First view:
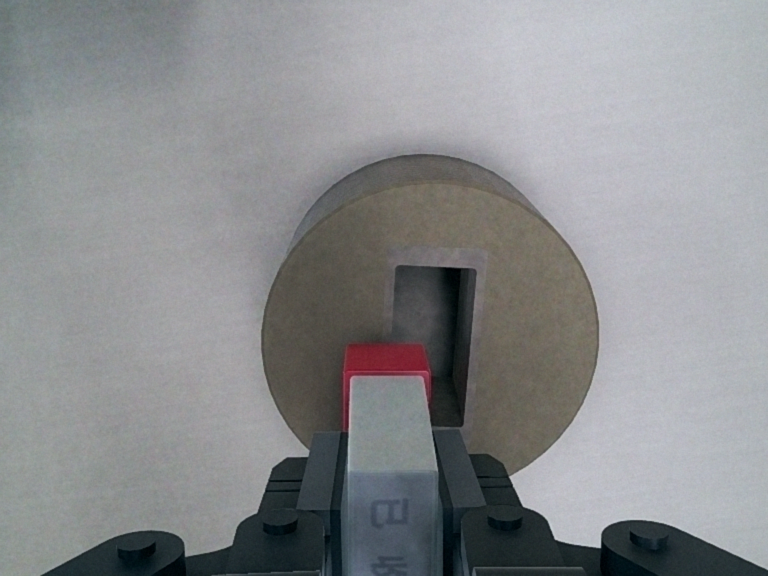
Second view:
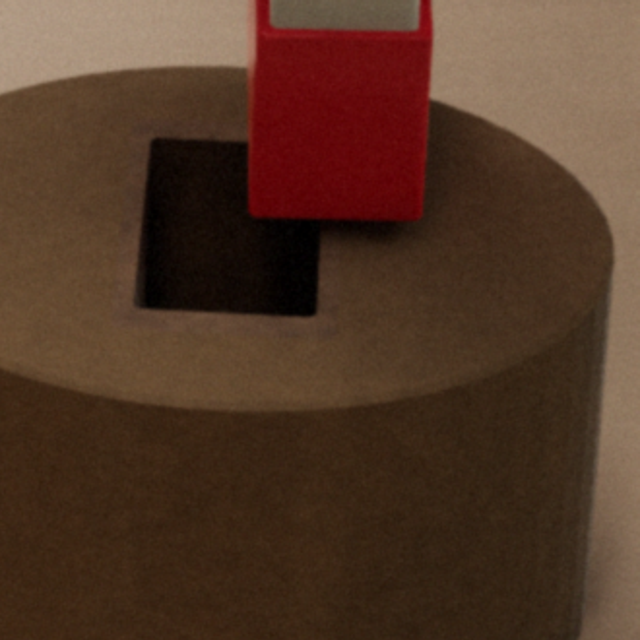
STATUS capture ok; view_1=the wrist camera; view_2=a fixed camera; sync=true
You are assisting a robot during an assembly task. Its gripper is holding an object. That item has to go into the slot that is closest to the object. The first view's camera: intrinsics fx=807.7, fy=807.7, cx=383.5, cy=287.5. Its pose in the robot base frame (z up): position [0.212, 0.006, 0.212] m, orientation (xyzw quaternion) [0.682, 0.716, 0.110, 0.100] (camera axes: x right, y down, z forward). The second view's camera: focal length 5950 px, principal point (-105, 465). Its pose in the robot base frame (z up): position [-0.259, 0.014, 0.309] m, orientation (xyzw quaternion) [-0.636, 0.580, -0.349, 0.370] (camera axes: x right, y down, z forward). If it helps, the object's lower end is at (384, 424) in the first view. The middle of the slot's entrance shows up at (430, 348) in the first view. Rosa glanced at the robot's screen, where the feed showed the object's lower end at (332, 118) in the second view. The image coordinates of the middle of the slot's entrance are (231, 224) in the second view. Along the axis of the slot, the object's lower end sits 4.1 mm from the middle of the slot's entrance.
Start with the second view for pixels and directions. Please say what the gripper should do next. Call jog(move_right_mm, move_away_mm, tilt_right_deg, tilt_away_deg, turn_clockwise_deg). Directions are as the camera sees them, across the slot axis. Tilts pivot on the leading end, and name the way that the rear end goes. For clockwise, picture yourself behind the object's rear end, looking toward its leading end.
jog(-9.7, -17.3, 0, 7, 2)

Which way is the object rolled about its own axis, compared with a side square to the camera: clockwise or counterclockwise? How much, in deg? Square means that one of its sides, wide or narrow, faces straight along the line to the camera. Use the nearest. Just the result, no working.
counterclockwise, 2.5°

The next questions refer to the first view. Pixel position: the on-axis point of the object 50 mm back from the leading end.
(389, 526)

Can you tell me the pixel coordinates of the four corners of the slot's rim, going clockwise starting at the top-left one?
(395, 264), (477, 268), (463, 427), (386, 424)

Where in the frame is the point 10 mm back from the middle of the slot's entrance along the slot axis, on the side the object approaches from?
(433, 365)

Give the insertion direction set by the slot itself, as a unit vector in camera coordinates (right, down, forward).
[-0.01, -0.30, 0.96]

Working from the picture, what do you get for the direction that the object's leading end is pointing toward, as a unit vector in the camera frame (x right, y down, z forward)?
[-0.02, -0.18, 0.98]

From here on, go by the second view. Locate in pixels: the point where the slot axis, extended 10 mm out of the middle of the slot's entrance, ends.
(235, 135)

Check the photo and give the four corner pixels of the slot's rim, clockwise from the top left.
(150, 137), (324, 145), (316, 317), (132, 308)

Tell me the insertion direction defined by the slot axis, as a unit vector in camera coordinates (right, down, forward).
[-0.01, 0.88, 0.48]

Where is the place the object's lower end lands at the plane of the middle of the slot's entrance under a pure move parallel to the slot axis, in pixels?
(330, 154)

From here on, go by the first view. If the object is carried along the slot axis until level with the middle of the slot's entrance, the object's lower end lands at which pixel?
(384, 416)
